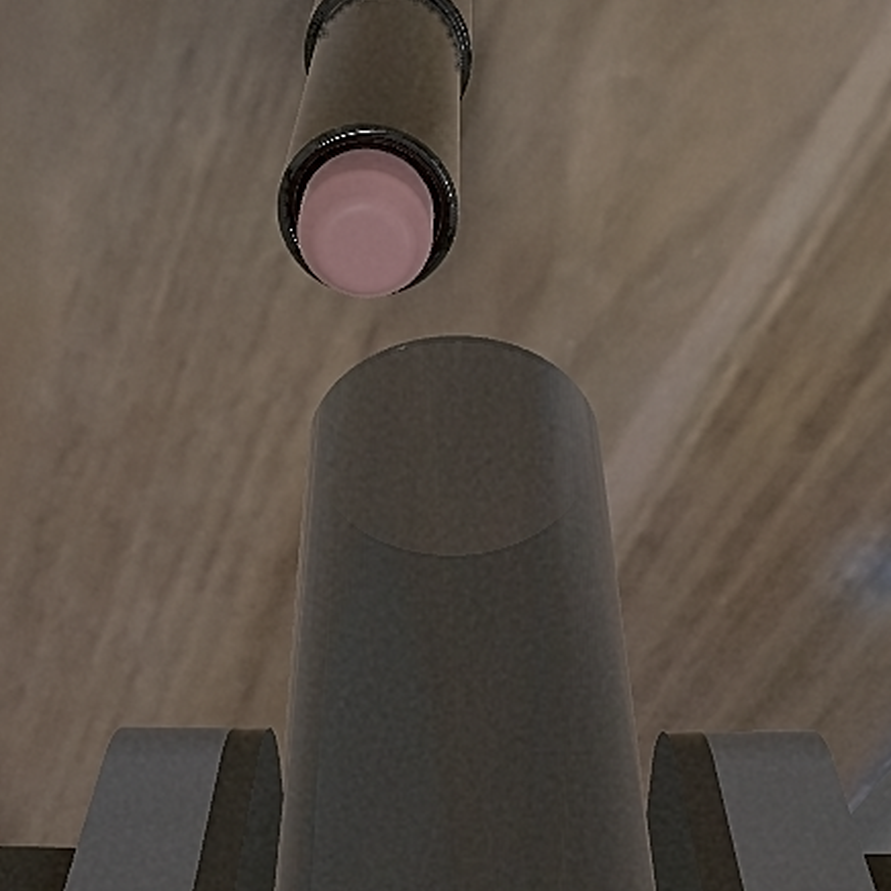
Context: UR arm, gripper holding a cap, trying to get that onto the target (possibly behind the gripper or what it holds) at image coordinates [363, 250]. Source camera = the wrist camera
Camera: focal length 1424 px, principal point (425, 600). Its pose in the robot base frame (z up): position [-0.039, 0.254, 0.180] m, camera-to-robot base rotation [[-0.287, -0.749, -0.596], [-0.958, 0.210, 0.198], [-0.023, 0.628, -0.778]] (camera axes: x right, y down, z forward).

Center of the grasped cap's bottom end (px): (453, 454)
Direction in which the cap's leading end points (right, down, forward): [0.00, -0.73, 0.69]
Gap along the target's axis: 34.8 mm
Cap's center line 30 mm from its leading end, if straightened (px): (448, 801)
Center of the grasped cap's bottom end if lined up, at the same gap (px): (332, 483)
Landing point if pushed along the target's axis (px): (456, 224)
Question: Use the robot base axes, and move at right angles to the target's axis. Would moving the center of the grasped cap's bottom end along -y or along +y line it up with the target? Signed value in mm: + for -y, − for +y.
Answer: -8.2
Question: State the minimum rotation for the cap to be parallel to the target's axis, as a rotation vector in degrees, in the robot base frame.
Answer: [1, 8, 0]
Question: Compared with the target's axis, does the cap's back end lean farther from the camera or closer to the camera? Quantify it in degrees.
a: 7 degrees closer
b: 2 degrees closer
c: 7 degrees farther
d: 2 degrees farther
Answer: c
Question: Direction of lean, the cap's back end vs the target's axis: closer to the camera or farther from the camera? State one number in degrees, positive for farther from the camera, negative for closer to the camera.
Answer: 7
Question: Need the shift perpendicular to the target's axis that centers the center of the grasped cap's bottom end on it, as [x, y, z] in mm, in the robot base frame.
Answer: [0.0, 8.2, 0.0]
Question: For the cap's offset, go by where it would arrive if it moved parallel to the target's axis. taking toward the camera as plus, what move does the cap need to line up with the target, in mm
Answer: -3.0 mm
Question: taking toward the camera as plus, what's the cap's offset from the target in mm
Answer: +3.0 mm
